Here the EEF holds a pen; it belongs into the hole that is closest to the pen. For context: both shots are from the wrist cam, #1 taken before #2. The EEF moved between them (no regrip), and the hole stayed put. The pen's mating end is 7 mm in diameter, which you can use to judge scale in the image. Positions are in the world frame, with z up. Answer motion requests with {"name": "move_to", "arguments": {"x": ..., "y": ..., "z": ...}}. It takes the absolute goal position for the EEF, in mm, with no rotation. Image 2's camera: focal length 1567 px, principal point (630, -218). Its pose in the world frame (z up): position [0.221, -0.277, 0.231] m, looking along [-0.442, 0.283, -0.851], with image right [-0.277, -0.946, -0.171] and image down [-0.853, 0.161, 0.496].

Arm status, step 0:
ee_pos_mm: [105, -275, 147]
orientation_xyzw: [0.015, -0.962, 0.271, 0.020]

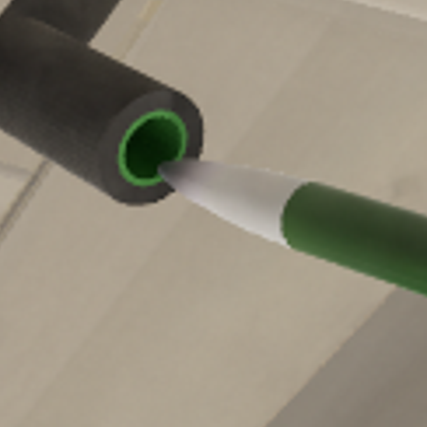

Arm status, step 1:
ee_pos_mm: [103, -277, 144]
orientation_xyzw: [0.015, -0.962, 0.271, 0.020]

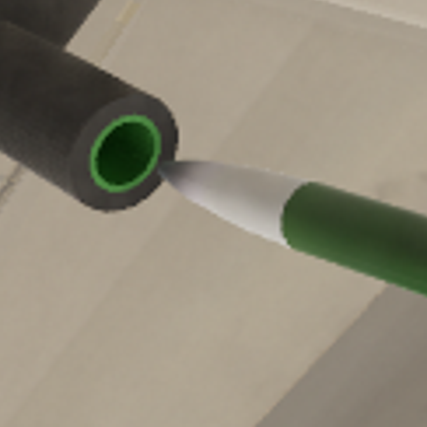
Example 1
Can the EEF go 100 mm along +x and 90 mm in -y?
{"name": "move_to", "arguments": {"x": 203, "y": -367, "z": 144}}
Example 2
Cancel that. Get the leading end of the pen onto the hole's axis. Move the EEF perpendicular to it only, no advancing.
{"name": "move_to", "arguments": {"x": 107, "y": -276, "z": 146}}
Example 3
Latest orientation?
[0.015, -0.962, 0.271, 0.020]
